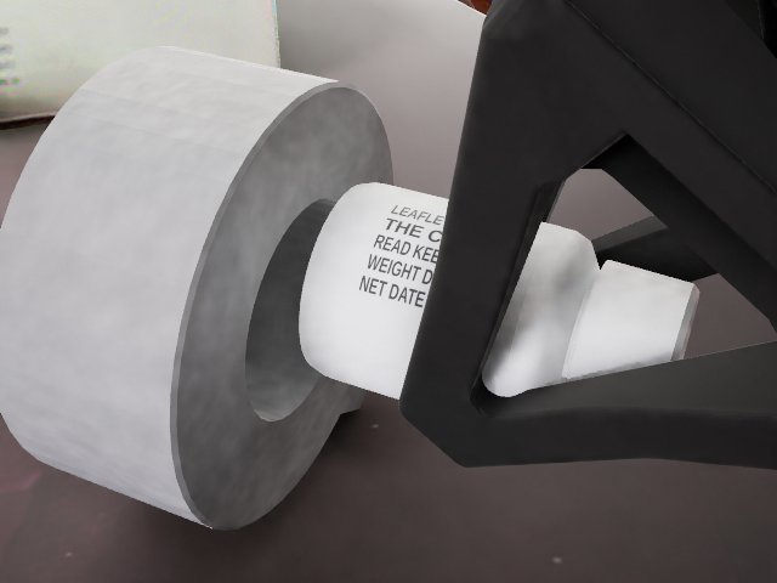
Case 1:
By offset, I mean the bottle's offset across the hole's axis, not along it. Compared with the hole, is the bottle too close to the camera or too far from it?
Too close

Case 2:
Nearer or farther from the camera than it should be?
nearer

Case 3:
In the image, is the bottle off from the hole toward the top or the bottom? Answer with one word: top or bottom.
top
